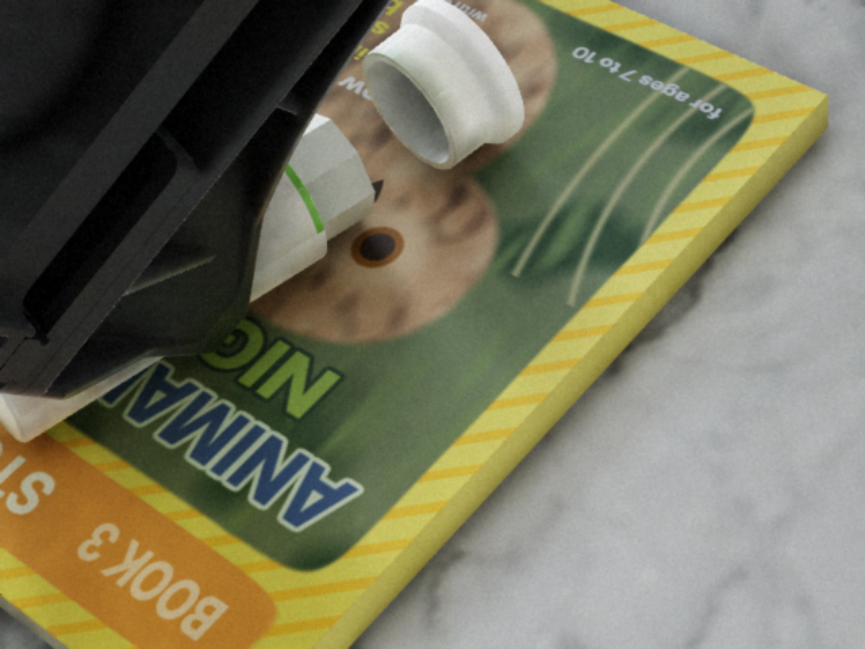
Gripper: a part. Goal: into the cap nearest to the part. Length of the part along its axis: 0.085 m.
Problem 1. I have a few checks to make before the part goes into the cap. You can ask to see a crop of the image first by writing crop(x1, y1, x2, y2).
crop(230, 0, 530, 300)
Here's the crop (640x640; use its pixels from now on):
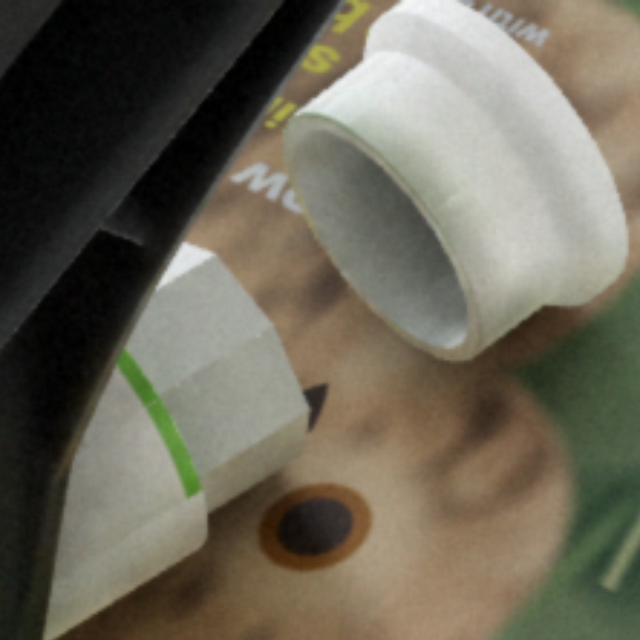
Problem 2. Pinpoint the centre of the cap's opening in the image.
[379, 239]
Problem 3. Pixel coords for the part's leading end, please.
[238, 346]
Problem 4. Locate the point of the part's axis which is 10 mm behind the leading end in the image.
[153, 398]
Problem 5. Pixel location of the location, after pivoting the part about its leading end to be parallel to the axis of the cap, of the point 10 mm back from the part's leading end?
[159, 406]
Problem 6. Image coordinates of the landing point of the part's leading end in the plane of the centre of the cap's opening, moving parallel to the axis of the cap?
[366, 249]
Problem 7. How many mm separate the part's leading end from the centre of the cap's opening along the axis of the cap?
16 mm
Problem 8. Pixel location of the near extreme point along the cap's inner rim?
[419, 209]
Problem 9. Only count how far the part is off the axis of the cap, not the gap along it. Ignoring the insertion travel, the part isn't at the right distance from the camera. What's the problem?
It's too far from the camera.
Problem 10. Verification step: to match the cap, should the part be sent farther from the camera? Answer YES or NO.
NO
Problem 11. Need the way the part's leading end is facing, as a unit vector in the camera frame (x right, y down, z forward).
[0.79, -0.52, 0.32]
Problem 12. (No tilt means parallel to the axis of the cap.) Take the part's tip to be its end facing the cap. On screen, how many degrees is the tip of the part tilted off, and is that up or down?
5.4°, down
